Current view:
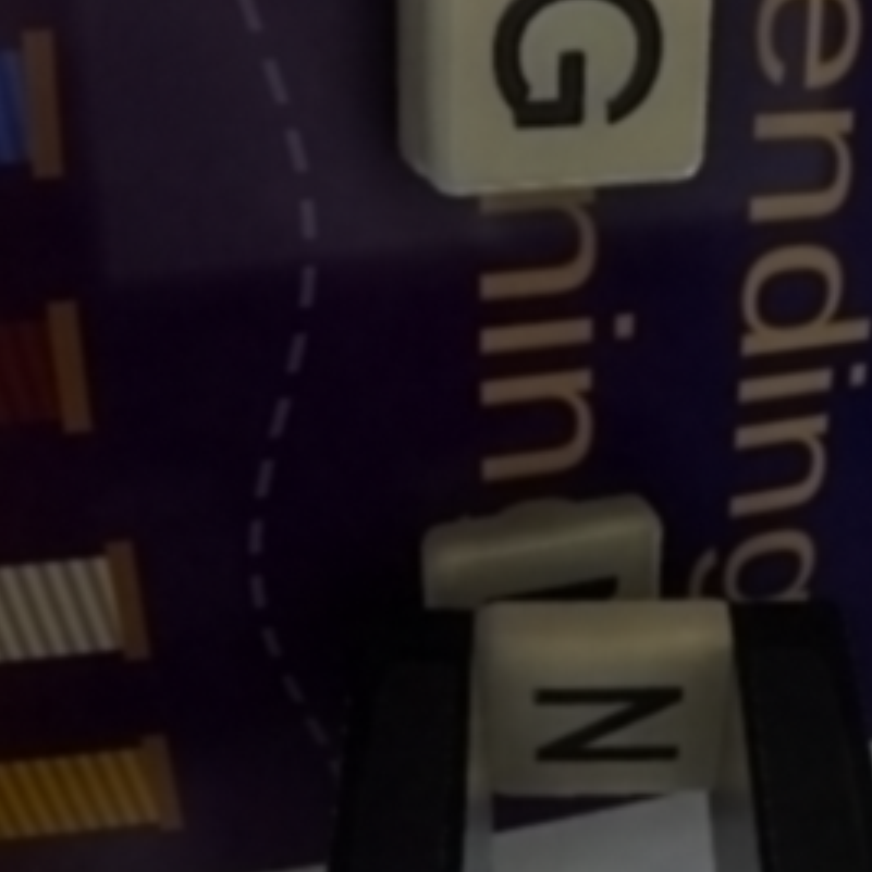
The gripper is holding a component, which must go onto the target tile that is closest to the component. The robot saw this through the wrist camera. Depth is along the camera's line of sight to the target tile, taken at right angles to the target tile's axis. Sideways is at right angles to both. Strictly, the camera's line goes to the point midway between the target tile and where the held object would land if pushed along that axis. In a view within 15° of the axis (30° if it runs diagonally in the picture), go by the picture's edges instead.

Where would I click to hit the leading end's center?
x=605, y=684

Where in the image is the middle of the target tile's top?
x=552, y=633

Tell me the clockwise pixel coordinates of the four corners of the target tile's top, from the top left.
x=431, y=552, x=667, y=513, x=657, y=702, x=442, y=746

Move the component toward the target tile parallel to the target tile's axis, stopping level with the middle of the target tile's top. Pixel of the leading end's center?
x=578, y=641

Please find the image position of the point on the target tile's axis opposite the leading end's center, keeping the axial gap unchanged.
x=578, y=677

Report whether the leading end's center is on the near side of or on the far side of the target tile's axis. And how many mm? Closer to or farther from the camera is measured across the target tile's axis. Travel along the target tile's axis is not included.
2.1 mm to the far side

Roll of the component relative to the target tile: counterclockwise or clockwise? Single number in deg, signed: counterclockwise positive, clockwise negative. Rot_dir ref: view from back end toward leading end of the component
3

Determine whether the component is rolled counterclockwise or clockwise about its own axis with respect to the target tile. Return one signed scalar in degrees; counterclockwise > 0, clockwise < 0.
3

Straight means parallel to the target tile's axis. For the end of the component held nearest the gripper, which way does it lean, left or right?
left

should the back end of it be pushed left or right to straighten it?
right

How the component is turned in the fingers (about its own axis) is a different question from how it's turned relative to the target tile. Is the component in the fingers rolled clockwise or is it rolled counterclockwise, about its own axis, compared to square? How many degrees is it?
1 deg counterclockwise

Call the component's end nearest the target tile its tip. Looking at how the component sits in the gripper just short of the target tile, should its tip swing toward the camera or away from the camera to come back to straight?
Its tip should swing 2° away from the camera.

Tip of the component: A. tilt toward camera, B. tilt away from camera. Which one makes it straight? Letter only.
B

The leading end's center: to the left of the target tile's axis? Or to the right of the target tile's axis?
Right

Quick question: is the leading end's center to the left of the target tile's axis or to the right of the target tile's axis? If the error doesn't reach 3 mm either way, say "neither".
neither
